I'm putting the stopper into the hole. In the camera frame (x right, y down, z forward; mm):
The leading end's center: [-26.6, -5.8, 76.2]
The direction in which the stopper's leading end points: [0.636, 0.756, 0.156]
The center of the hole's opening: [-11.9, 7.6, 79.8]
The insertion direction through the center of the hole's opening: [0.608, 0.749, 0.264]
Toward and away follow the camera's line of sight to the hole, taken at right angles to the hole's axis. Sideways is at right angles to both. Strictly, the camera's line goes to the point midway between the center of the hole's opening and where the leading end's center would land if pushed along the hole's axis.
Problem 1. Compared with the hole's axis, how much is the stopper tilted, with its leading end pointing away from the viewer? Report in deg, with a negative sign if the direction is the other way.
-6

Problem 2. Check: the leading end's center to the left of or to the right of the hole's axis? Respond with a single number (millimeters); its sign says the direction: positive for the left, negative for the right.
+2.5

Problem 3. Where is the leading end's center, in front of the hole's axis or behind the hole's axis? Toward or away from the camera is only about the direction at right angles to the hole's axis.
Behind
